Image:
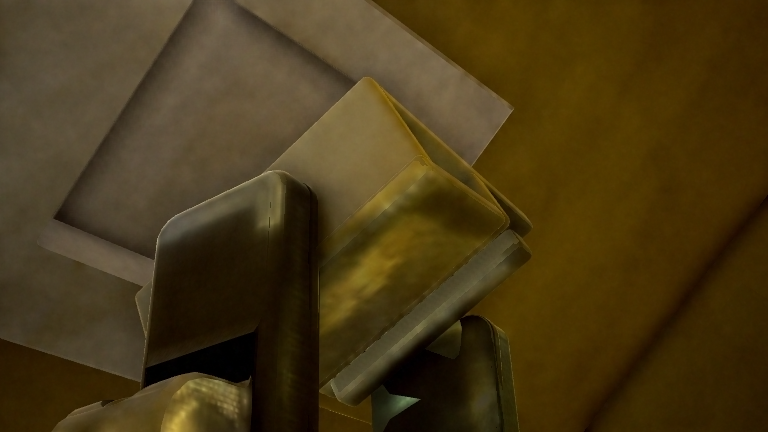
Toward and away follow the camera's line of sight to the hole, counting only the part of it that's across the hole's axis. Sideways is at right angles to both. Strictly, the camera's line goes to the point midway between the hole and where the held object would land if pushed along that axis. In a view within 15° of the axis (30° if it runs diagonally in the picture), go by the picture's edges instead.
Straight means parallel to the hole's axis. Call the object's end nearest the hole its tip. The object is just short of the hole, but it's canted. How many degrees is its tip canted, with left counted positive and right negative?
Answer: -8°
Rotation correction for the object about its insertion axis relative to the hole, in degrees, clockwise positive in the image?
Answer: -7
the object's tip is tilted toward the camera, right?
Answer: yes
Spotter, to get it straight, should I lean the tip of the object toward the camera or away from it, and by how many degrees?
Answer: Away from the camera, 9°
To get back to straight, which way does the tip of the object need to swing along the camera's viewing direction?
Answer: Away from the camera
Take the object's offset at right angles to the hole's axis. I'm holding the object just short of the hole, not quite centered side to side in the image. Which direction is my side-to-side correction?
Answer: Leftward.
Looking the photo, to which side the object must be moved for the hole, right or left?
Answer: Left
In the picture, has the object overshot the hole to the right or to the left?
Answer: It has overshot to the right.
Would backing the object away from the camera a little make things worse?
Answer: Yes
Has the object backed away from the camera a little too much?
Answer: Yes
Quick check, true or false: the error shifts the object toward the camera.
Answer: False
